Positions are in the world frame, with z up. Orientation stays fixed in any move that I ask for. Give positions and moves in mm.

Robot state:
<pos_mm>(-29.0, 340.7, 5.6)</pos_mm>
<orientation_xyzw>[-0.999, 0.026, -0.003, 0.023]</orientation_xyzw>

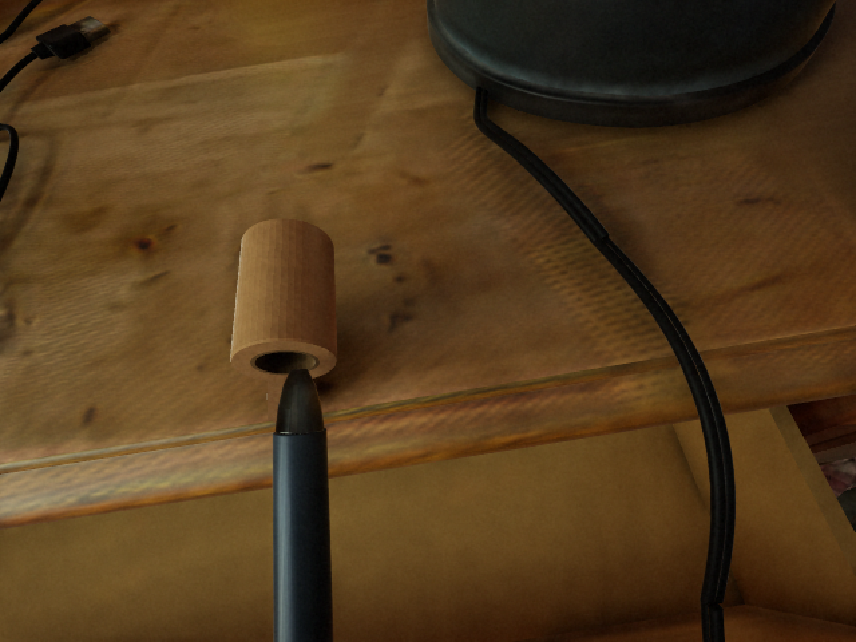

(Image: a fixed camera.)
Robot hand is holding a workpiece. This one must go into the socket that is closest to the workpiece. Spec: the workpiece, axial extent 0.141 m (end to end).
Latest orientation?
[-0.999, 0.026, -0.003, 0.023]
